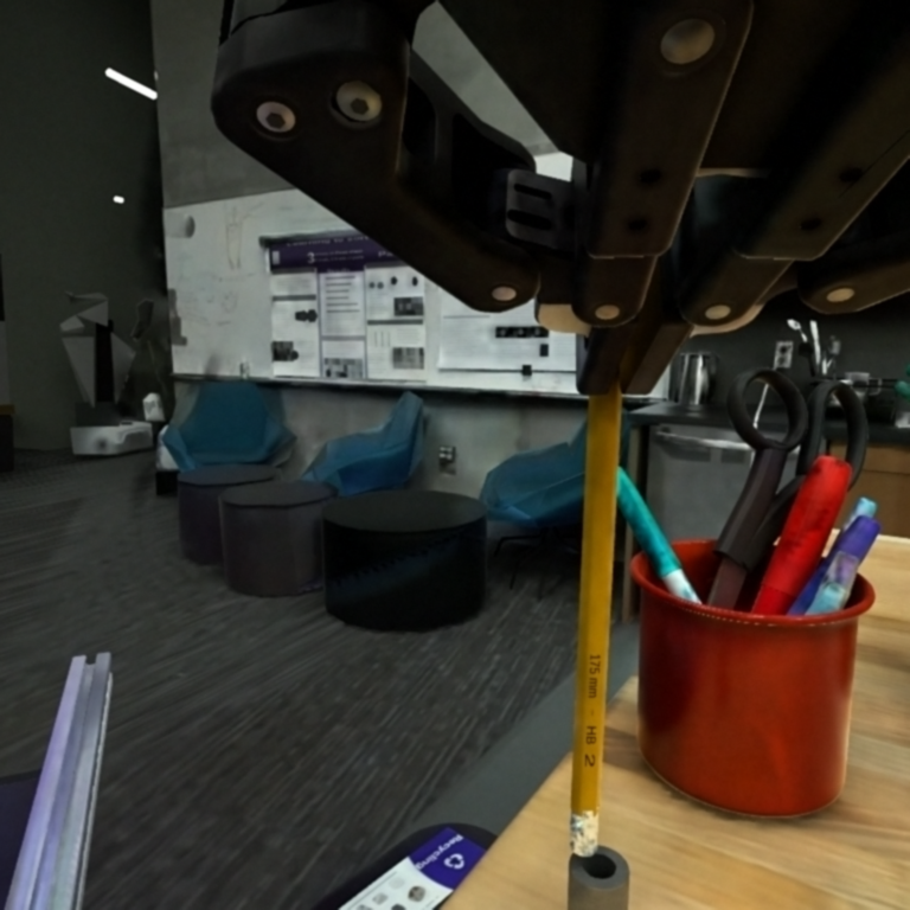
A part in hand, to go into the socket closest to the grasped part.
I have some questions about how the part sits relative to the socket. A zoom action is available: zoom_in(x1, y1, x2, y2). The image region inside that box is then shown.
zoom_in(510, 710, 700, 900)
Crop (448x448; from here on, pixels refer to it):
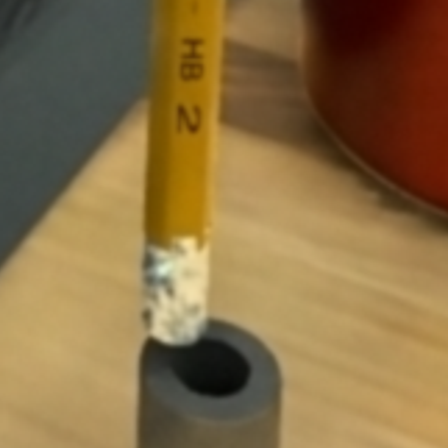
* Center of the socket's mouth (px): (210, 366)
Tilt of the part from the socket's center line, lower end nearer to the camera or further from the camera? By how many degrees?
1.3° further
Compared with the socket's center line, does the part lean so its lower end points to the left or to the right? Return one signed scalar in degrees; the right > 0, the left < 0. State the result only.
-0.9
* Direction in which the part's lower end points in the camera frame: [0.00, 0.98, 0.20]
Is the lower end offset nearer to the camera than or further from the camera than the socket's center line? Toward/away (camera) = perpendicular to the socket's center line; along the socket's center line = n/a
Further
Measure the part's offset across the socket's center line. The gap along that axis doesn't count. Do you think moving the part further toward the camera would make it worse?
No
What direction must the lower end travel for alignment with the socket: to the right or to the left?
Right
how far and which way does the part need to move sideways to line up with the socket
4 mm right
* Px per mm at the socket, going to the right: 8.8
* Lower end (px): (174, 321)
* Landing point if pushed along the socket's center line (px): (173, 351)
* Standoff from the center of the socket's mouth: 4 mm
